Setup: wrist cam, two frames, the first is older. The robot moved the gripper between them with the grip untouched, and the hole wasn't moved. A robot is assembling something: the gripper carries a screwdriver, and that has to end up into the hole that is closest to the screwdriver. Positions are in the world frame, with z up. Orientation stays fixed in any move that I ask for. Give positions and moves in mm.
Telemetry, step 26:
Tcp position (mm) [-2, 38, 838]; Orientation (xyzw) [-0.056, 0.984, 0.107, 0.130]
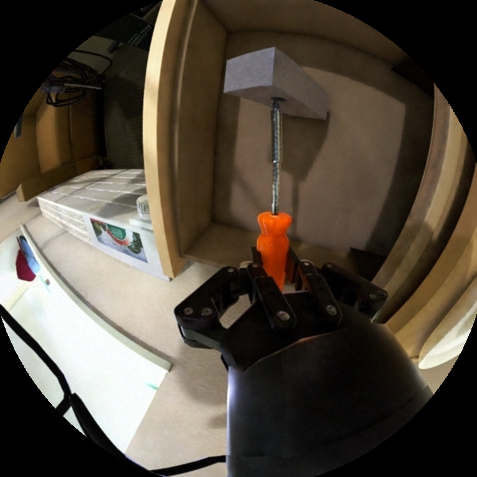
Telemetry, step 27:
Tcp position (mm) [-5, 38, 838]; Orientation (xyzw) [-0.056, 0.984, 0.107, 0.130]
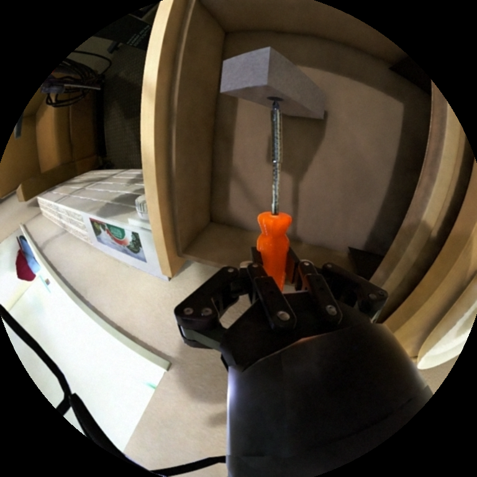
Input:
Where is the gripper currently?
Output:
[-5, 38, 838]
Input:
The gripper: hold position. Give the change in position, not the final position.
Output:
[0, 0, 0]
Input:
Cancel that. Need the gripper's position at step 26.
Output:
[-2, 38, 838]
